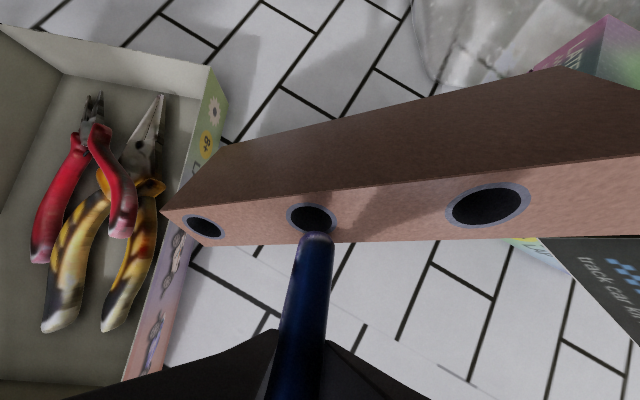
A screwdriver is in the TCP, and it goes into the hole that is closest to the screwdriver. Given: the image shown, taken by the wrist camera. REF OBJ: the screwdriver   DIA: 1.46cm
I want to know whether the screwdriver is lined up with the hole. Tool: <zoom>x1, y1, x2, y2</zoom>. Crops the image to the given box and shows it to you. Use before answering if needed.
<zoom>180, 120, 460, 400</zoom>
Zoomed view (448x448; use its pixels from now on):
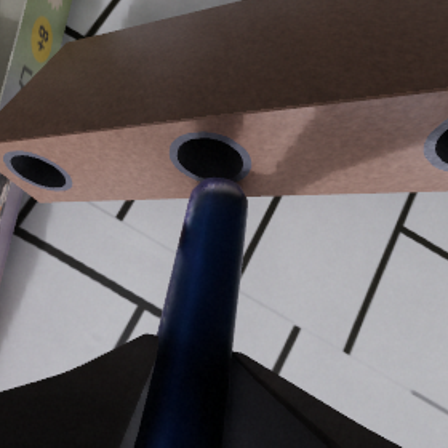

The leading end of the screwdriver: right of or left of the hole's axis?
right

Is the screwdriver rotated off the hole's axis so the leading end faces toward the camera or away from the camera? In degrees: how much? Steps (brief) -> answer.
If it were straight, the screwdriver would be seen about 57° from end-on
It's seen about 62° from end-on
Its rear end leans 62 - 57 = 5° away from the camera, so its leading end points toward the camera
Answer: toward, 5°

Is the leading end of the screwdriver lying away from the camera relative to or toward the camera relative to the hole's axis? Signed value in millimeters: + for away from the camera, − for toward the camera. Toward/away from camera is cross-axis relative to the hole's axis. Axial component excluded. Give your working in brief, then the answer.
Leading end at [221, 184], hole at [209, 160]
Gap along the axis ≈ 1.0 mm
Pushed straight in, it lands at [222, 181]
Its miss has a component of 17.3 px away from the camera
Scale that way ≈ 2.33 px/mm
Offset = 17.3 / 2.33 = 7.4 mm
Answer: 7.4
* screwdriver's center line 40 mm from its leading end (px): [185, 390]
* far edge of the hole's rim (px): [206, 179]
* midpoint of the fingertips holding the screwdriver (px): [185, 381]
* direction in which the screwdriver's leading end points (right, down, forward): [0.15, -0.77, 0.62]
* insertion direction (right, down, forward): [0.15, -0.71, 0.68]
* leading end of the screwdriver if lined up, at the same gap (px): [209, 163]
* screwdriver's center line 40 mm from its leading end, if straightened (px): [183, 389]
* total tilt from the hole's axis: 5°
